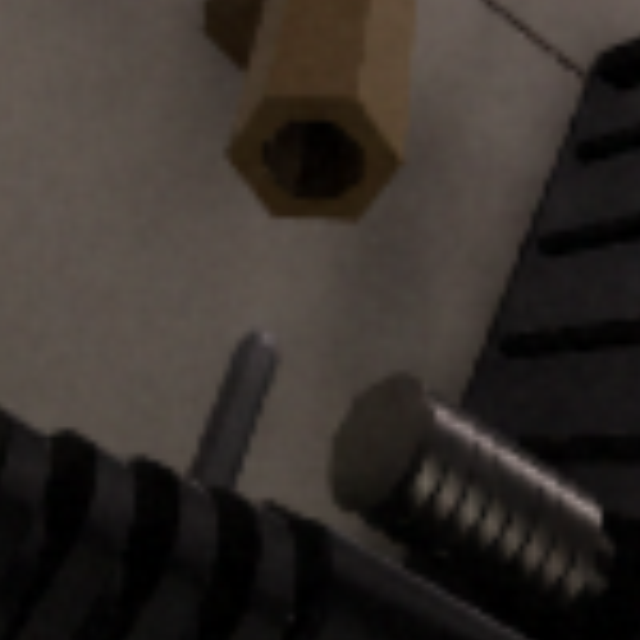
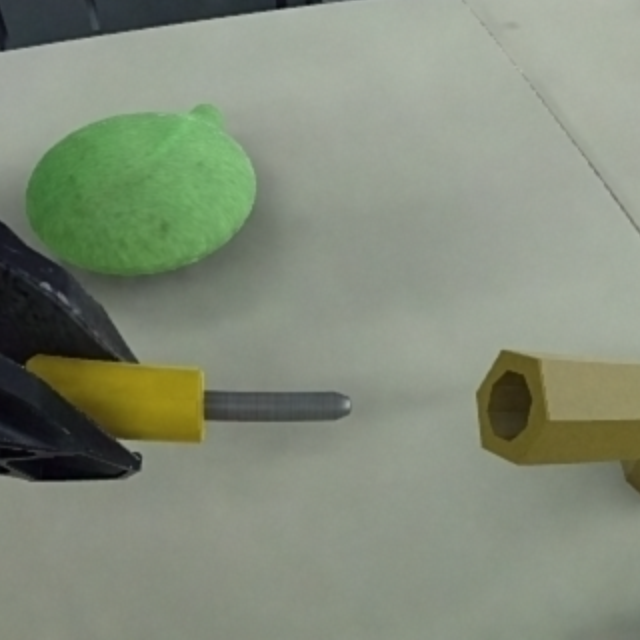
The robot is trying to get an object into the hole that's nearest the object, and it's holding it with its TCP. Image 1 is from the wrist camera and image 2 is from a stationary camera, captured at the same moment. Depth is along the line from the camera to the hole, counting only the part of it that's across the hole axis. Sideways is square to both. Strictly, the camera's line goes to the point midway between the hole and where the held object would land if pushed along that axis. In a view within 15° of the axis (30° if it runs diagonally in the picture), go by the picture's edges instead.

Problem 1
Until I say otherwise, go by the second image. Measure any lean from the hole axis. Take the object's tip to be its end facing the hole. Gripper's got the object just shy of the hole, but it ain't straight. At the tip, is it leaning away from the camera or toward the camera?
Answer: Toward
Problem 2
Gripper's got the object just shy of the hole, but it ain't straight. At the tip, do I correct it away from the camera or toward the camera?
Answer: Away
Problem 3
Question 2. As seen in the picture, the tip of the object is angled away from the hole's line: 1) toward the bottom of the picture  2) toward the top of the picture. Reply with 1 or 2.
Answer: 2
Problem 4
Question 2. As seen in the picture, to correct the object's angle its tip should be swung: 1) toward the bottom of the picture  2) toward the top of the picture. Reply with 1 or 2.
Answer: 1
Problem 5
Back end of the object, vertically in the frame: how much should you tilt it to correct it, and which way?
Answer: 9°, up
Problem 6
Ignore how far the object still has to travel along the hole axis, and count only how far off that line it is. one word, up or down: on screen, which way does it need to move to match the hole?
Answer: up
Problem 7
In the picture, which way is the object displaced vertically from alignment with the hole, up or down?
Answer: Down
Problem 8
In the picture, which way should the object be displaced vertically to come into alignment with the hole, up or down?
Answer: Up
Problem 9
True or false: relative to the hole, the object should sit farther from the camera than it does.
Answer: False
